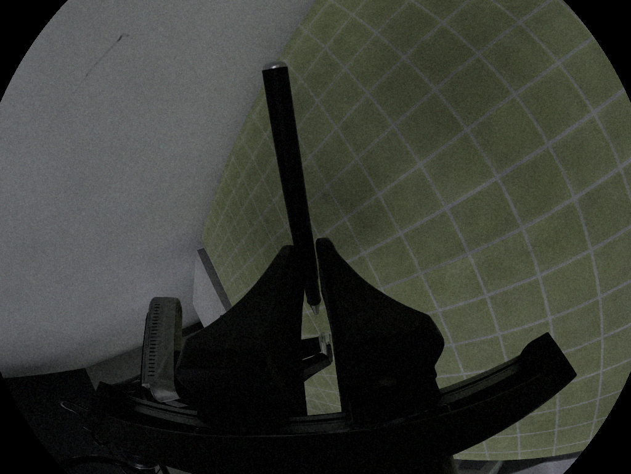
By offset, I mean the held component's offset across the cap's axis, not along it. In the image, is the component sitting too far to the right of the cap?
No
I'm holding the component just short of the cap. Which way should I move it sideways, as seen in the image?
Right.
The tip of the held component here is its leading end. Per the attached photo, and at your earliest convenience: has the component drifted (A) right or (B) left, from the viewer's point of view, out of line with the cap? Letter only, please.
B
